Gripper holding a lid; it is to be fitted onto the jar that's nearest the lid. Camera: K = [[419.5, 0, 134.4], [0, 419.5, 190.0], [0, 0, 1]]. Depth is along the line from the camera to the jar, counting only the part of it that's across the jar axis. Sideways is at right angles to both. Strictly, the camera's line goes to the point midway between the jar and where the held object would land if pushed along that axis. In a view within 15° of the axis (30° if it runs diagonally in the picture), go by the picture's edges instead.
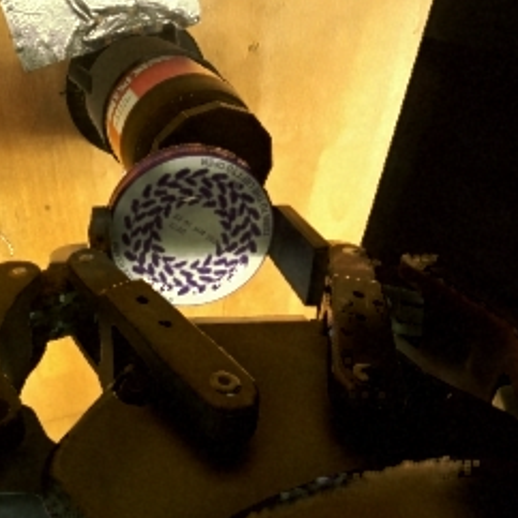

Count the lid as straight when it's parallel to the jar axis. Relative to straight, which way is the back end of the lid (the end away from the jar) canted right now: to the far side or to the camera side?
Camera side
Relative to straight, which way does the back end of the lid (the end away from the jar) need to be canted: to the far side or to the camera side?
Far side
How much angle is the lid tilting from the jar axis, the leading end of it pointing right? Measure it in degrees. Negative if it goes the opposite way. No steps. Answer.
2
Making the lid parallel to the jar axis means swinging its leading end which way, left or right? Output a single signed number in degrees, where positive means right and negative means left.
-2
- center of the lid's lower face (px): (187, 225)
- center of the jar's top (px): (213, 171)
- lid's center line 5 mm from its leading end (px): (189, 230)
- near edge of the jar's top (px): (179, 122)
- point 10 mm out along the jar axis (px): (222, 181)
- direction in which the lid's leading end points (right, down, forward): [-0.07, -0.33, 0.94]
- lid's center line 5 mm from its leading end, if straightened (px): (191, 232)
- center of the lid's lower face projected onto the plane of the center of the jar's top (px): (168, 194)
